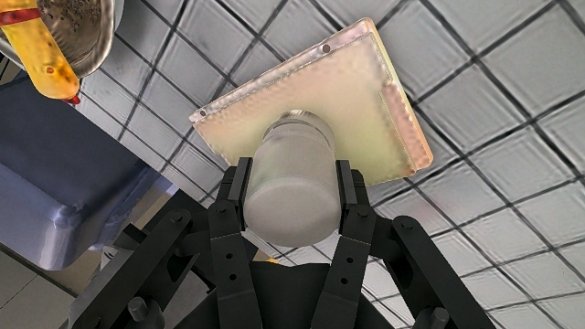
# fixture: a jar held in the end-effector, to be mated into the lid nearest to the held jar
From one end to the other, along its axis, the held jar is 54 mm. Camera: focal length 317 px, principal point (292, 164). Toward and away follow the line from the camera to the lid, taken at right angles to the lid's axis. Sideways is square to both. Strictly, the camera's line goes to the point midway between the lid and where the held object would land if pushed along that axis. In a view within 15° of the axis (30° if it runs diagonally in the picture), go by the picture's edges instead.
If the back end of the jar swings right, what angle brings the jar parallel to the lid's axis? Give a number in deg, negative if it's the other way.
-15
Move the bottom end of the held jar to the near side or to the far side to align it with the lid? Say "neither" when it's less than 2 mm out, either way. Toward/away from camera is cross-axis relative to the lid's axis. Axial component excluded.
Far side
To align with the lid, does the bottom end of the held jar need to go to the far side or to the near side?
Far side
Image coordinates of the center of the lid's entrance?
(296, 151)
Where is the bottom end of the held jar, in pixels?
(294, 152)
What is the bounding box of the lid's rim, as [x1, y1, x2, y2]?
[265, 121, 328, 178]
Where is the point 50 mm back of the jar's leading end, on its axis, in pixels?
(292, 212)
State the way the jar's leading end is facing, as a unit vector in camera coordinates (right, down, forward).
[0.03, -0.61, 0.79]
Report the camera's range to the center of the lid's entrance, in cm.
20.3 cm
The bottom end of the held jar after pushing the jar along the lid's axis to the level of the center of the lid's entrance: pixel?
(298, 146)
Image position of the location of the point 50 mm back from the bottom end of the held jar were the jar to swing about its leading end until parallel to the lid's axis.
(263, 208)
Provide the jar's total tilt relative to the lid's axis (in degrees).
16 deg
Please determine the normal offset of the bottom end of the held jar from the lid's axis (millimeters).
4.3 mm
